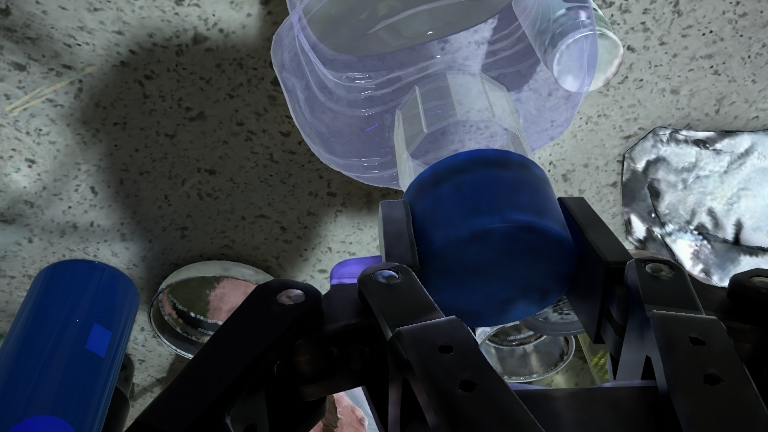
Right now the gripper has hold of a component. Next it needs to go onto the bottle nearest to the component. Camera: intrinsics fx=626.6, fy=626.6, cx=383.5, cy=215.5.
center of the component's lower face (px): [474, 204]
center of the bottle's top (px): [466, 171]
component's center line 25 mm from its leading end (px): [492, 277]
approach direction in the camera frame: [-0.06, -0.66, 0.75]
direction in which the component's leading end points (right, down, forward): [-0.08, -0.73, 0.68]
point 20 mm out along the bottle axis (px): [478, 221]
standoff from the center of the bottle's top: 3 mm
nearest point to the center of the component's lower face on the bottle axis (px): [467, 177]
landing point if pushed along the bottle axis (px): [472, 198]

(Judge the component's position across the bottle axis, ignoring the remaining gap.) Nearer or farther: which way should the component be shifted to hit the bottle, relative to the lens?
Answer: Nearer

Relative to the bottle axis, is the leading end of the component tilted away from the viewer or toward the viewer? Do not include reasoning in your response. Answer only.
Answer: toward

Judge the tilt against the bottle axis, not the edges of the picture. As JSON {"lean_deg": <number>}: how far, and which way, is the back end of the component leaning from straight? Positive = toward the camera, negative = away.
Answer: {"lean_deg": -6}
